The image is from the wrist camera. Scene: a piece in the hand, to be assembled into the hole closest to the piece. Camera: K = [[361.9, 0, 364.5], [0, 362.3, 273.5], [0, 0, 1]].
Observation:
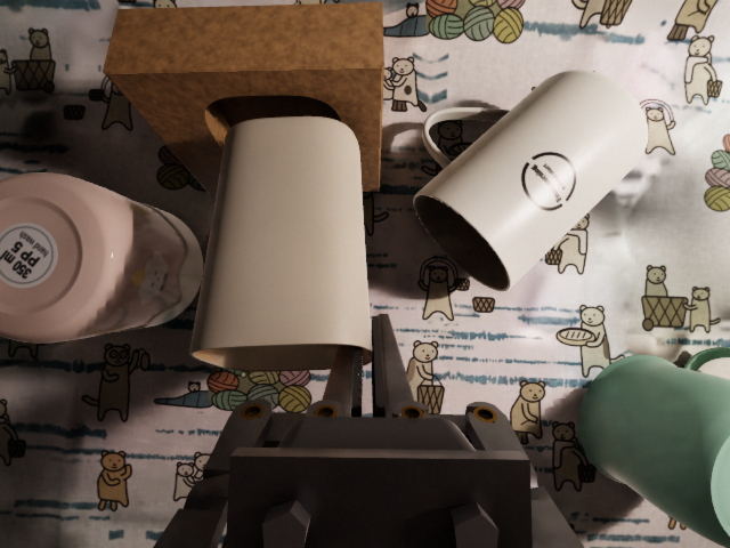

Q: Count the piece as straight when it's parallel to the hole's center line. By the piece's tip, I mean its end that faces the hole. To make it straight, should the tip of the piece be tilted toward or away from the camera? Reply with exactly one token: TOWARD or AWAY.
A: TOWARD

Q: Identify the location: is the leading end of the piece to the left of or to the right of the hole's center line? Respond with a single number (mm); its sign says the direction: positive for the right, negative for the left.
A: +9.3

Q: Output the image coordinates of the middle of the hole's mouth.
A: (281, 143)

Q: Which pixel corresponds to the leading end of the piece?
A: (298, 161)

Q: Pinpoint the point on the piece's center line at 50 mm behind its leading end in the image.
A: (295, 246)

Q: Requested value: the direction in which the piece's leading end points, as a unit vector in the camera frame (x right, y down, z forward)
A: [-0.04, -0.93, 0.37]

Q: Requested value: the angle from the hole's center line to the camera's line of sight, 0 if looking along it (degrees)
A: 54°

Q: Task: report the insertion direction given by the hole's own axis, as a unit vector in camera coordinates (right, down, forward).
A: [-0.01, -0.96, 0.29]

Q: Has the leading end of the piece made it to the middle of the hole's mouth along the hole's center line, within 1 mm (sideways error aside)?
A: no

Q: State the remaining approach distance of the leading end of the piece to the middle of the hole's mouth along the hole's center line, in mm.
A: 10.9 mm

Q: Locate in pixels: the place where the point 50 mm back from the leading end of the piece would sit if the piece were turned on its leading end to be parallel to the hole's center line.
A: (293, 250)

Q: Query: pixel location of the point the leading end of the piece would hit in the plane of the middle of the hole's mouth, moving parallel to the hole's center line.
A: (299, 144)

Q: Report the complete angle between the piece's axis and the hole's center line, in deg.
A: 5°
